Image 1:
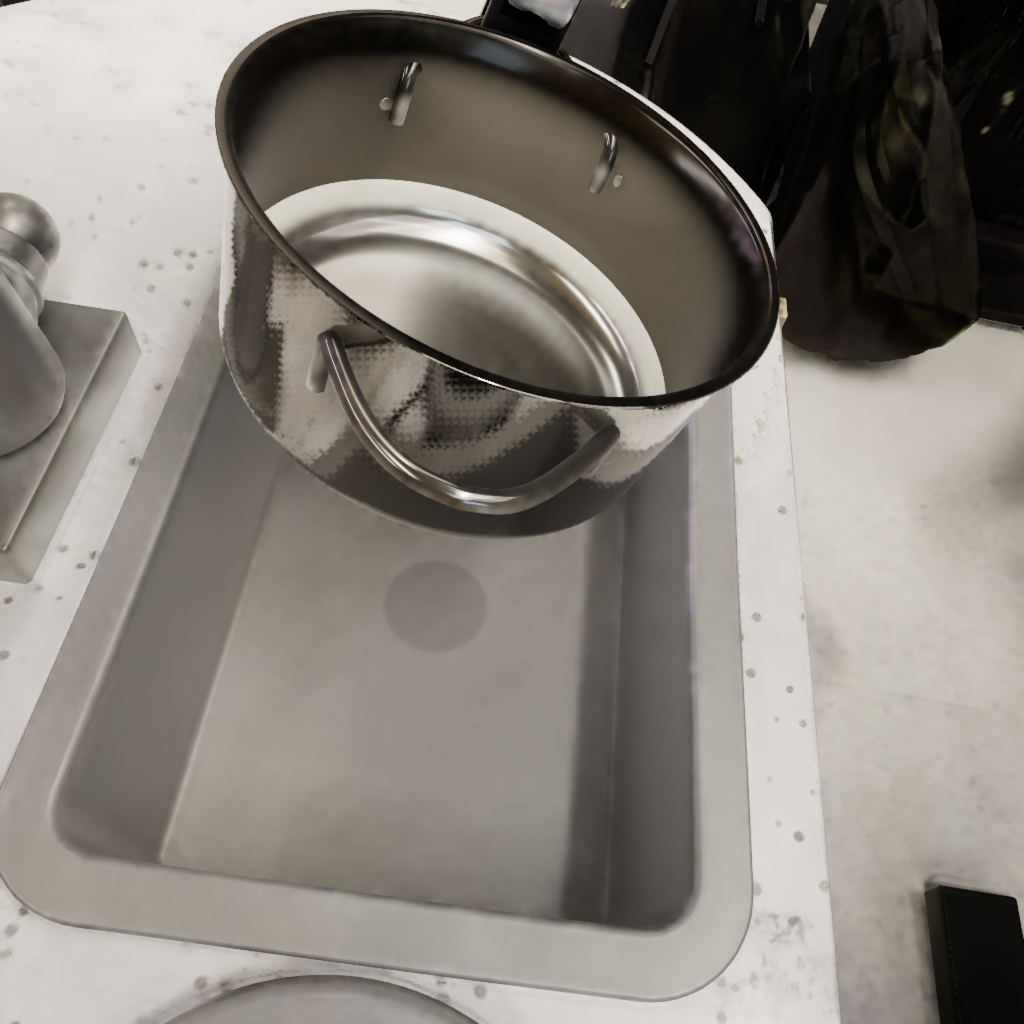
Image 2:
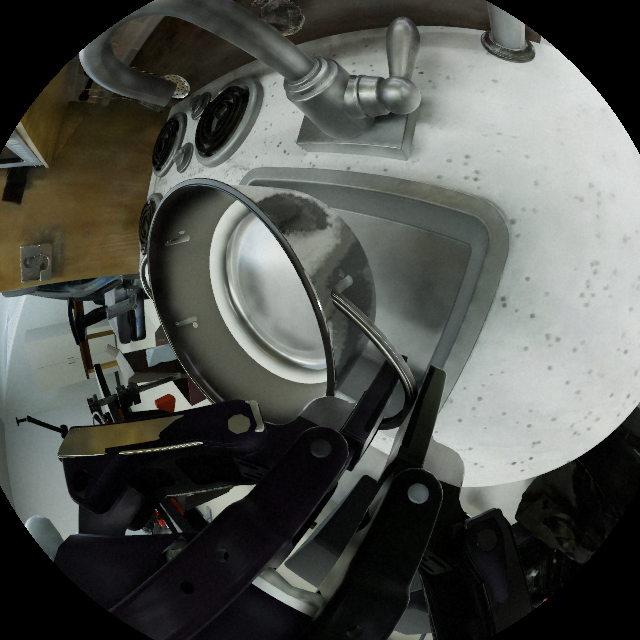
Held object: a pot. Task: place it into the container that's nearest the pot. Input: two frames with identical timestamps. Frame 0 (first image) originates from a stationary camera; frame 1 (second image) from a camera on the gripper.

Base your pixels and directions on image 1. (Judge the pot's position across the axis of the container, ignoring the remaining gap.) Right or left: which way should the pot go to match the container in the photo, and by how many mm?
Right, 2 mm
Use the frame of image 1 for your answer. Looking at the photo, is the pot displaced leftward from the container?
Yes
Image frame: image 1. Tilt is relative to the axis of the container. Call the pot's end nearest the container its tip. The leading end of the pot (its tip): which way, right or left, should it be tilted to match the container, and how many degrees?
Right, 14°
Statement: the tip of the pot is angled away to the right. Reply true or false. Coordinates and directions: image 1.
false
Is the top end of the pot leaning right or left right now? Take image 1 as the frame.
Right
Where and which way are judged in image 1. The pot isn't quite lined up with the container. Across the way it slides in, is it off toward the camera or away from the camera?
away
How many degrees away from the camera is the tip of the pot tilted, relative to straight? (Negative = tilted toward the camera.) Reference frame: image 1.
-3°
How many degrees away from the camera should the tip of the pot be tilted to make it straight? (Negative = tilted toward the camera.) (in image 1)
3°
